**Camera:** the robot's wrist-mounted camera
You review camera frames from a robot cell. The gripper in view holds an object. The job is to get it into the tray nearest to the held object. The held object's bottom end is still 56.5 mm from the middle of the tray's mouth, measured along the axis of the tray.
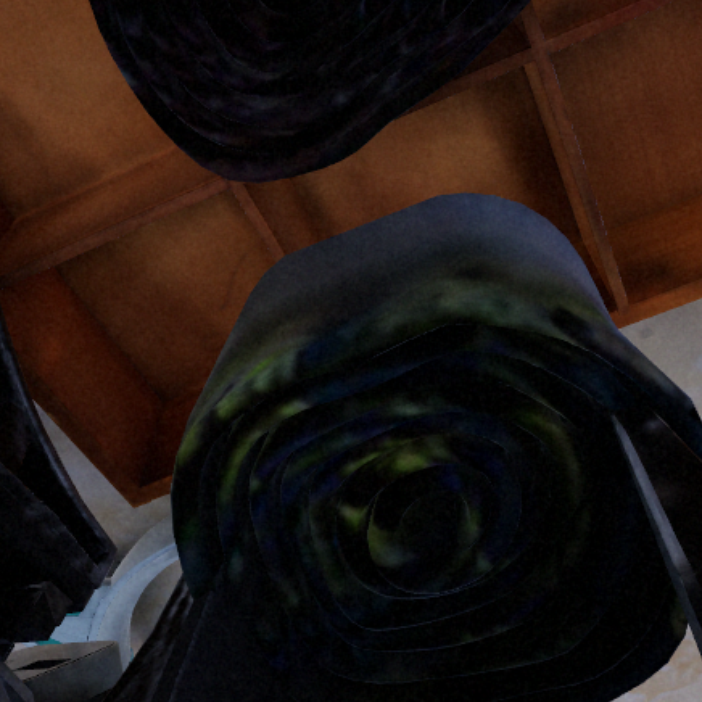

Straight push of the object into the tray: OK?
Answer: Not yet. Tilt the object's rear end 3.3° to the right and 10.4° further from the camera, pivoting on its leading end. Shift the object 7.0 mm to the right. Then slide it straight in.

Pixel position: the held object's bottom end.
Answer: (439, 377)

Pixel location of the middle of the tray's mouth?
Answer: (444, 251)

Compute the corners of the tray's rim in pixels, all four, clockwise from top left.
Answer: (242, 183), (535, 57), (618, 310), (372, 402)

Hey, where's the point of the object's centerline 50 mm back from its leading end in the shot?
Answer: (441, 514)

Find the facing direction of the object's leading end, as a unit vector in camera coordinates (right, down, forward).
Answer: [0.00, -0.43, 0.90]

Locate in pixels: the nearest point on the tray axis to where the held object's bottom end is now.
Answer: (469, 373)

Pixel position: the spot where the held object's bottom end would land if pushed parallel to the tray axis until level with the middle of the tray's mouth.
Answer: (419, 255)
